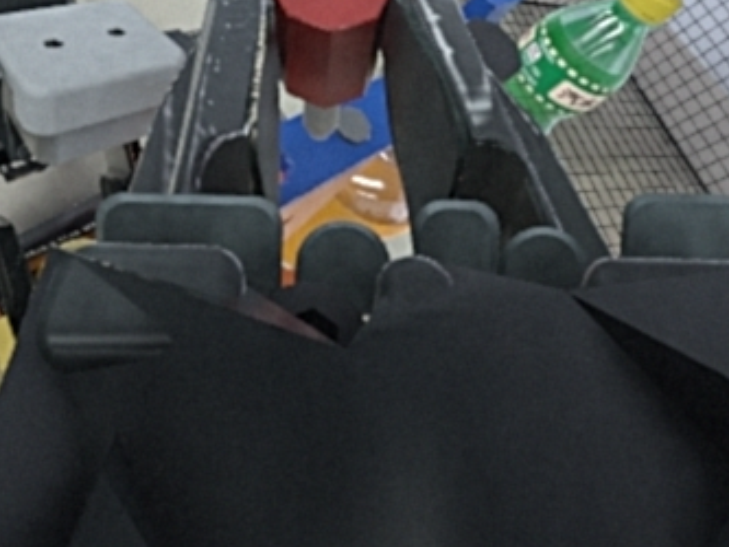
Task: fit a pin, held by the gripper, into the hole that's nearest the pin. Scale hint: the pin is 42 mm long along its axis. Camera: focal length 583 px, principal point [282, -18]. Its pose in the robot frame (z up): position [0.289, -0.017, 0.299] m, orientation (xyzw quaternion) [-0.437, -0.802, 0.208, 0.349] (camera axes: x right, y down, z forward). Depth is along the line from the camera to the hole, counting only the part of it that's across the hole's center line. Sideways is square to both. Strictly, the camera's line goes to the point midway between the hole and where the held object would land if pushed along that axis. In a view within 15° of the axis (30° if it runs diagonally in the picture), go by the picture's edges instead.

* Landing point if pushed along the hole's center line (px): [274, 180]
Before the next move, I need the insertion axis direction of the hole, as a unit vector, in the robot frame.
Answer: [0.00, 0.00, -1.00]
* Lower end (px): [319, 131]
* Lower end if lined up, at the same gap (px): [317, 115]
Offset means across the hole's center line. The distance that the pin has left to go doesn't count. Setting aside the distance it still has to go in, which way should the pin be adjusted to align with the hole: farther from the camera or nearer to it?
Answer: Farther
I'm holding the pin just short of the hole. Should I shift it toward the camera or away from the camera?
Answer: I should shift it away from the camera.
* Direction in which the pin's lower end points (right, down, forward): [0.00, 0.71, 0.70]
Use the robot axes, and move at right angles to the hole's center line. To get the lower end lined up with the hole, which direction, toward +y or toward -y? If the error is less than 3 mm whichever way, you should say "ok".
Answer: ok
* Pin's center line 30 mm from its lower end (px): [327, 35]
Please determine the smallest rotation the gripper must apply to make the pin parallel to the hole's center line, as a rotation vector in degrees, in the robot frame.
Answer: [-21, -7, 0]
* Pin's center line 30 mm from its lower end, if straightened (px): [393, 48]
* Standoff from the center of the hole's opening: 24.4 mm
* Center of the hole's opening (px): [274, 165]
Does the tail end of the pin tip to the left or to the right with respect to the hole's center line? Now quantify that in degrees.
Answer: Left, 19 deg
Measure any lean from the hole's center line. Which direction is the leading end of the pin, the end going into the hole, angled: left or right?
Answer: right
